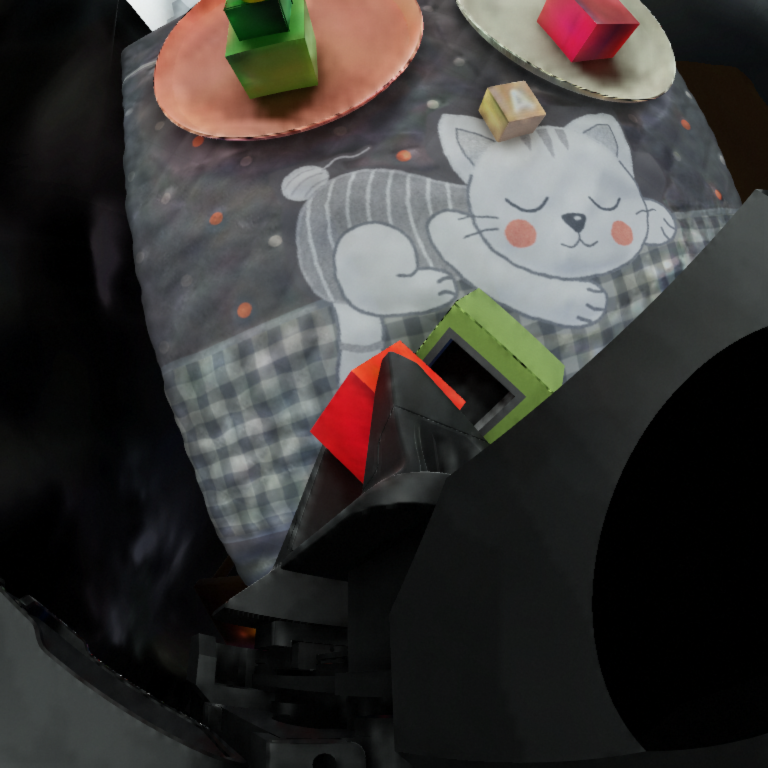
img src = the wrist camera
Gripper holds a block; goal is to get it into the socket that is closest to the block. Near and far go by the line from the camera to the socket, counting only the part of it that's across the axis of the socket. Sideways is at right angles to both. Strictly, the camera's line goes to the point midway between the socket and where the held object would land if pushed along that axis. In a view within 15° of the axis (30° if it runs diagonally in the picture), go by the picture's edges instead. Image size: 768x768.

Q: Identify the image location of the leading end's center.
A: (408, 398)
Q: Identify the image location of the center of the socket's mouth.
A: (457, 394)
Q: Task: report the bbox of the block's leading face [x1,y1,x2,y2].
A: [358, 340, 466, 450]
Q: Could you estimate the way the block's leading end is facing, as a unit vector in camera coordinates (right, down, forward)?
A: [0.47, -0.37, 0.80]
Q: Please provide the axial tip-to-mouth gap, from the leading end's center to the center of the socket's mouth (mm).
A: 21
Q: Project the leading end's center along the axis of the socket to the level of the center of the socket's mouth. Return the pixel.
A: (430, 376)
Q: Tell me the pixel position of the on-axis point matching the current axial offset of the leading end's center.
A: (438, 419)
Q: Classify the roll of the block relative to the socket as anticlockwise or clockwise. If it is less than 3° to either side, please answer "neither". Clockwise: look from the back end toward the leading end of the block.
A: neither
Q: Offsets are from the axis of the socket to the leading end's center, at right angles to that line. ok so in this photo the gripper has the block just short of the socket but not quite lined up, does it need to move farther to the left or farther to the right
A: farther to the right
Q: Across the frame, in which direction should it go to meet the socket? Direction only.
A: right
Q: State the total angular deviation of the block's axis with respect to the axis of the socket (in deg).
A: 1
